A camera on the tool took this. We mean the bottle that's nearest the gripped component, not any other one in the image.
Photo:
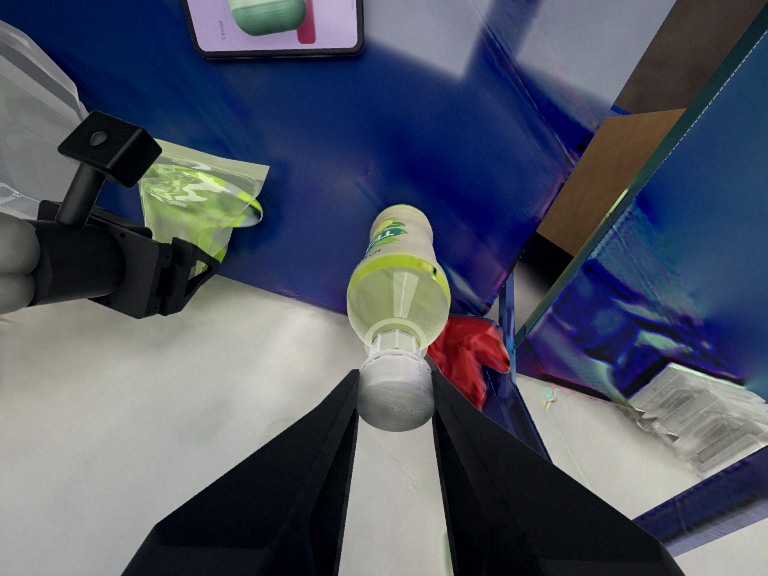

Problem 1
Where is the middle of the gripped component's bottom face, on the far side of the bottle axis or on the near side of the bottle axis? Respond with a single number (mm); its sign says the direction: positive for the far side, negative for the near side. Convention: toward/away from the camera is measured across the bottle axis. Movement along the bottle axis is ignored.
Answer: -1.9
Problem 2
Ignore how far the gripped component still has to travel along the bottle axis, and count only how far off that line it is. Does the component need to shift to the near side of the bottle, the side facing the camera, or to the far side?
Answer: far
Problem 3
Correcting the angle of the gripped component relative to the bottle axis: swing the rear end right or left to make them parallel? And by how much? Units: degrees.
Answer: Left, 1 degree
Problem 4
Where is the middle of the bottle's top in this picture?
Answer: (395, 366)
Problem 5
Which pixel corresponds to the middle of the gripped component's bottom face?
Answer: (395, 376)
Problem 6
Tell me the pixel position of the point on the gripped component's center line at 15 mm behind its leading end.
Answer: (395, 406)
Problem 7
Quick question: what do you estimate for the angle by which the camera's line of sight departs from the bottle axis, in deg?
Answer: 44 degrees
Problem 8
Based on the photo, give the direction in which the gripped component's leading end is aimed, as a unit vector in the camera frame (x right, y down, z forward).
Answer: [0.05, -0.48, 0.88]
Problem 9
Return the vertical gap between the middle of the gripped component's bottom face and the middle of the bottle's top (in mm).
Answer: 8.1 mm
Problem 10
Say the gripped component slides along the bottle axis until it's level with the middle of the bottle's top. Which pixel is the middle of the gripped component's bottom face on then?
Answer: (395, 363)
